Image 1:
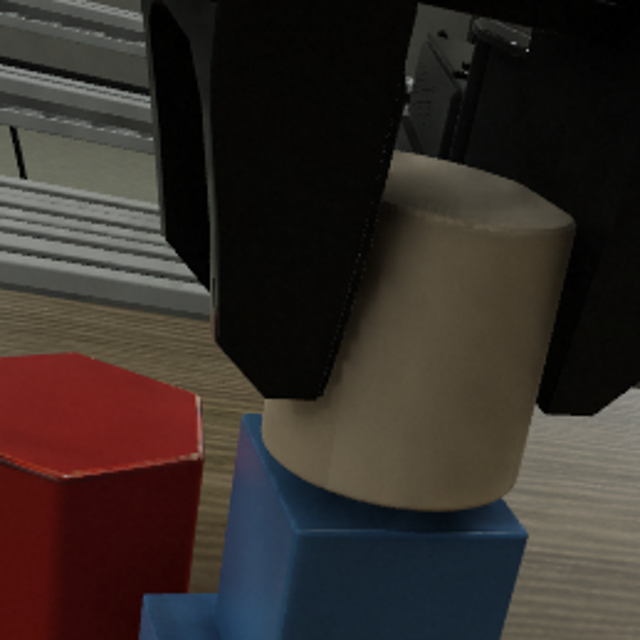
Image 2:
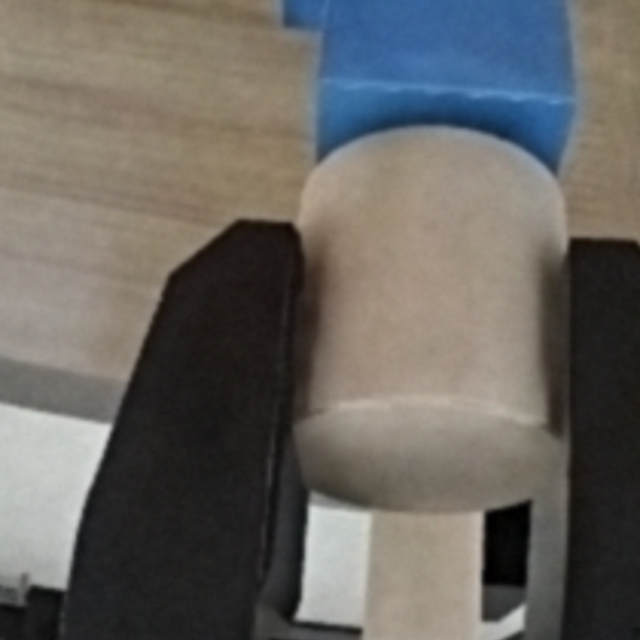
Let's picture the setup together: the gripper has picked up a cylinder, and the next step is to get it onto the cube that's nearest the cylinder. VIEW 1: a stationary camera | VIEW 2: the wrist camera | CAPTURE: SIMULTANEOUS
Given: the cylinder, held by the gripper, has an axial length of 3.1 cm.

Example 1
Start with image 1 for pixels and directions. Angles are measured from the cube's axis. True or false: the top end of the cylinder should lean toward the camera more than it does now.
True

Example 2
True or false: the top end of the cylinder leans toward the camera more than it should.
False

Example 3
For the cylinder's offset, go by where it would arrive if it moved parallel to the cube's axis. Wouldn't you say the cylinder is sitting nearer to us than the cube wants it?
Yes

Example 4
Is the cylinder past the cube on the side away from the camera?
No

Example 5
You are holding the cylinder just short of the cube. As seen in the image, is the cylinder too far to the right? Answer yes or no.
Yes
